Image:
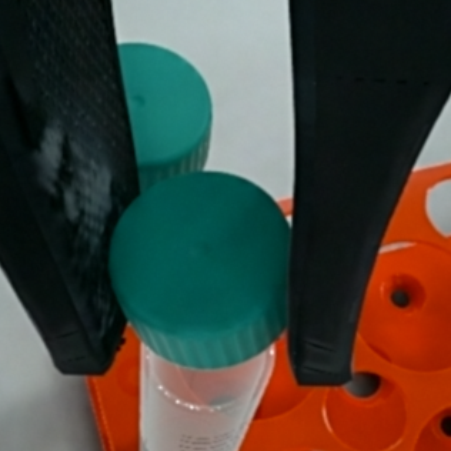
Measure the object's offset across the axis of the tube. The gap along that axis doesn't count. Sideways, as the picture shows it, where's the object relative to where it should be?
Too far left
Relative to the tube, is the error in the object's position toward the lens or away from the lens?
Away from the lens
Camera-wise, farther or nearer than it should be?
Farther
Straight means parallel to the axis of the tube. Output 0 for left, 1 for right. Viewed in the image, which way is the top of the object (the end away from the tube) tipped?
0
